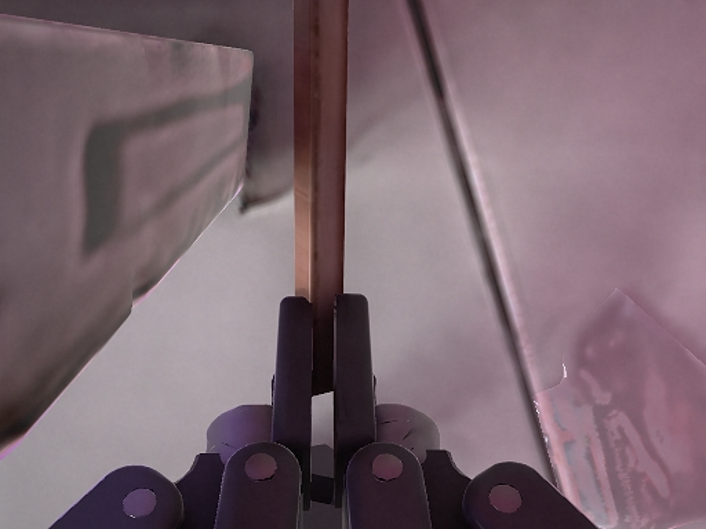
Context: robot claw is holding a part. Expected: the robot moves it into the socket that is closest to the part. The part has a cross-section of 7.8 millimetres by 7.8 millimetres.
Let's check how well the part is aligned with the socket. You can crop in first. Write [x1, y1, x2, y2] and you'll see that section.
[160, 200, 480, 520]
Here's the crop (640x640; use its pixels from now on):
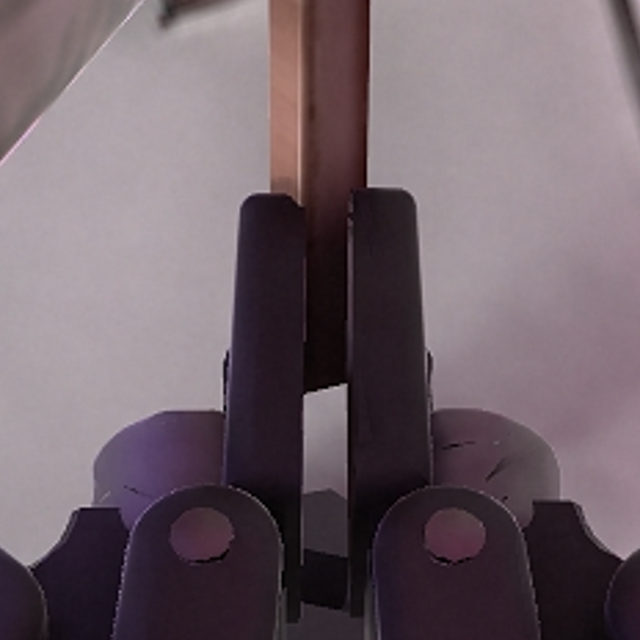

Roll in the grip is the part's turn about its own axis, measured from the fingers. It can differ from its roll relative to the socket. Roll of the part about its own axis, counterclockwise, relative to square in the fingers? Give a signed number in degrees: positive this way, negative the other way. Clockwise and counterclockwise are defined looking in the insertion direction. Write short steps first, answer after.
Across its leading end, its midline runs from [284, 381] to [349, 365]
Square in the fingers, that would run from [280, 373] to [353, 373]
So it's rolled about 26° counterclockwise
Final answer: 26

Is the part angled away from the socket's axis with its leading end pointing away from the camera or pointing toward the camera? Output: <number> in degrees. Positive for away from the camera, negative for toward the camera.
-8

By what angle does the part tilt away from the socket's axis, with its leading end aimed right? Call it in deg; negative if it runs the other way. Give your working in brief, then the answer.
Leading end at [317, 373]
30 mm back along its center line: [318, 111]
If it were straight, that would be at [377, 138]
The difference has a component of 65.7 px left
At about 10.08 px/mm, that's 65.7 / 10.08 = 6.5 mm
Its rear end leans asin(6.5 / 30) = 13° that way, so its leading end points right
Final answer: 13

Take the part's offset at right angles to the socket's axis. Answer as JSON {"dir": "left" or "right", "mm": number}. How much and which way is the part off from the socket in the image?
{"dir": "left", "mm": 6.2}

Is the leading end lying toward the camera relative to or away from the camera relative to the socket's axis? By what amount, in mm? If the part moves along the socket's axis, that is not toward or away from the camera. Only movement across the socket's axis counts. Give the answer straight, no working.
3.6 mm toward

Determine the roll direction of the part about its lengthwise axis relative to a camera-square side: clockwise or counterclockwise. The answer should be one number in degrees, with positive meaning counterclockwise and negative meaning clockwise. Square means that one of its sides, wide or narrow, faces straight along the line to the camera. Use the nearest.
27

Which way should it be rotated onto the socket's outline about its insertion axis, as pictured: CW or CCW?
CW

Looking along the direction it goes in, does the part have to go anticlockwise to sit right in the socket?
No
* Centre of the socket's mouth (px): [318, 578]
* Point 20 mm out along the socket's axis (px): [353, 453]
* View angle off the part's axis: 60°
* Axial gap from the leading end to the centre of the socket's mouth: 32.7 mm
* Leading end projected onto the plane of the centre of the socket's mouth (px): [261, 586]
